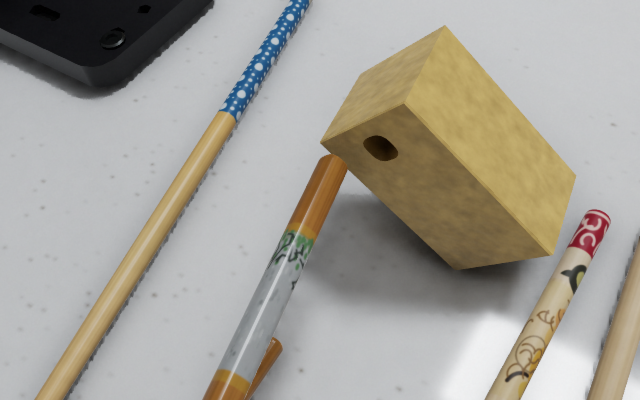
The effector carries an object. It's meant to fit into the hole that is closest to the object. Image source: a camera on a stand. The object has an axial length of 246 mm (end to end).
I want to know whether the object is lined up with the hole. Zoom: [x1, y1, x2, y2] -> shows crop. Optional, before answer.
[260, 90, 440, 270]
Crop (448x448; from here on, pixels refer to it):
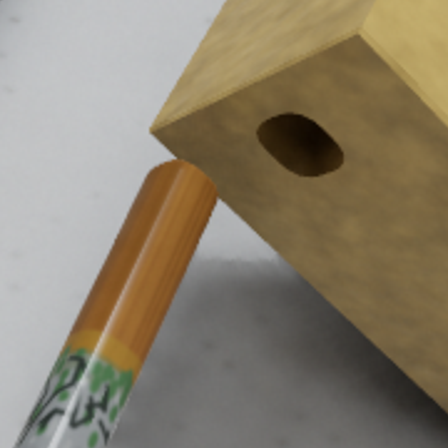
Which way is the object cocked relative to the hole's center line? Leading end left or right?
Left
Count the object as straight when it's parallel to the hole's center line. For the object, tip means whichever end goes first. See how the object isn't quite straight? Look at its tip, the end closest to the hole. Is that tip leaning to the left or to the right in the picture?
Left
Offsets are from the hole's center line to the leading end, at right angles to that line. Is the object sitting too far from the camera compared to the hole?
Yes
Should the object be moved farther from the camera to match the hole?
No
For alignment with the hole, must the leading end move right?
Yes
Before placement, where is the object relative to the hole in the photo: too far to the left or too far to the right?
It's too far to the left.
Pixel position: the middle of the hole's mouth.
(300, 145)
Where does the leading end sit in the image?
(185, 180)
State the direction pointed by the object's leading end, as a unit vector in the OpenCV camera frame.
[0.36, -0.76, 0.54]
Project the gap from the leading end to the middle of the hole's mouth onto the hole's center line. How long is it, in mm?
7 mm
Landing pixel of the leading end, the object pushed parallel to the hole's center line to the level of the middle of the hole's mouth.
(213, 131)
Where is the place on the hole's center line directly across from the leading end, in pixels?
(273, 197)
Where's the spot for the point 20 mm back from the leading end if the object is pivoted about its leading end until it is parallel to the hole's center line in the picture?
(93, 342)
